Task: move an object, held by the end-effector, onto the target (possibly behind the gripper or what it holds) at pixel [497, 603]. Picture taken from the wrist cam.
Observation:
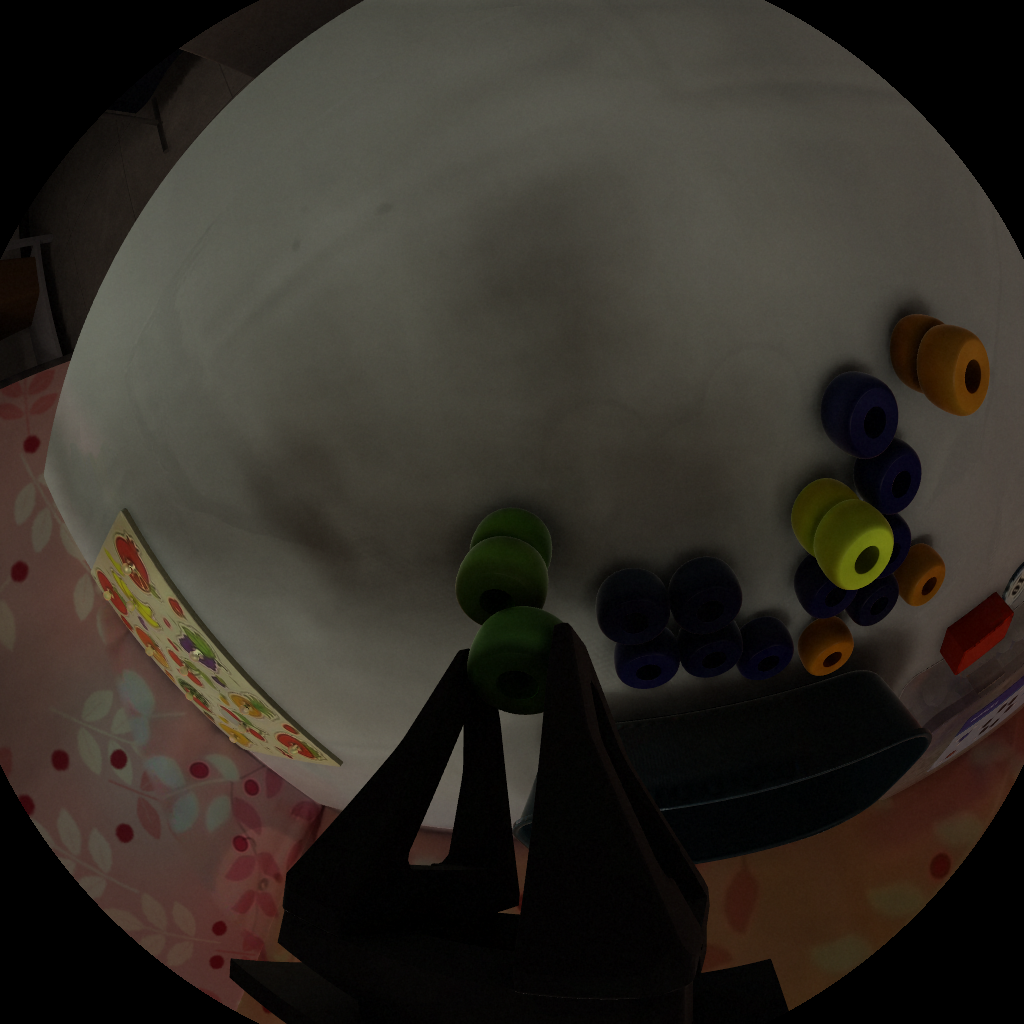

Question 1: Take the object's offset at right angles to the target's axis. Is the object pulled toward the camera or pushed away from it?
pushed

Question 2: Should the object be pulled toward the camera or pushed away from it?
pulled

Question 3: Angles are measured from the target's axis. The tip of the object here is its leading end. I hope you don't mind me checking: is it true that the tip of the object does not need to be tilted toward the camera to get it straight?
No

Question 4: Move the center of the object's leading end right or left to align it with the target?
left

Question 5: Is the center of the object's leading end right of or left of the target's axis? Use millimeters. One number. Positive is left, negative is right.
-11.1

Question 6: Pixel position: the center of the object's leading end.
[527, 640]

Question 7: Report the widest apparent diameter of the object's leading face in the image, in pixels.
90 px

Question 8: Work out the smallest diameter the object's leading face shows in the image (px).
68 px

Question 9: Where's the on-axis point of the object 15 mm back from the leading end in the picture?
[519, 676]

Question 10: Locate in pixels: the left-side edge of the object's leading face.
[483, 629]

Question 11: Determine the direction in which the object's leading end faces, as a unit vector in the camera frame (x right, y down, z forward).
[0.17, -0.36, 0.92]

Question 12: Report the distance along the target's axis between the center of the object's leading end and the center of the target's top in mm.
8.6 mm

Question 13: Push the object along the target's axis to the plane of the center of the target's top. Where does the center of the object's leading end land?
[531, 619]

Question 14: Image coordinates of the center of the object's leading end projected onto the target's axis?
[491, 623]
